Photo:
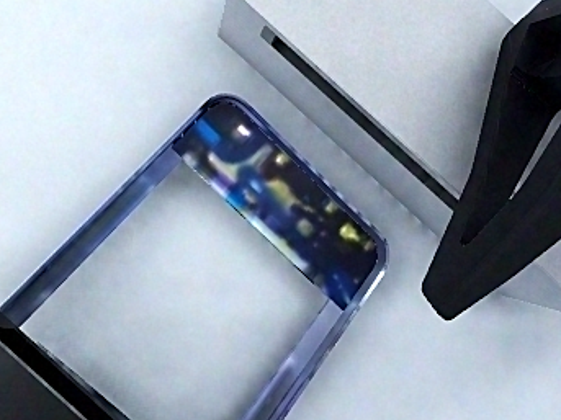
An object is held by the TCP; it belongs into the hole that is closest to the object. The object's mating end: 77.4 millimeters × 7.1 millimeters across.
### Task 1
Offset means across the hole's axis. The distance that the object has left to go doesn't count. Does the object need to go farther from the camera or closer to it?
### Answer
Closer to the camera, by 21 mm.

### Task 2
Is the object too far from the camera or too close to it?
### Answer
Too far from the camera, by 21 mm.

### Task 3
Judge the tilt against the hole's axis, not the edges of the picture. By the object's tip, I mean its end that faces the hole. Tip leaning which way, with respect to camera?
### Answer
Away from the camera.

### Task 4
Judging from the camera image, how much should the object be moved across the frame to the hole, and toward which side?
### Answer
8 mm toward the right
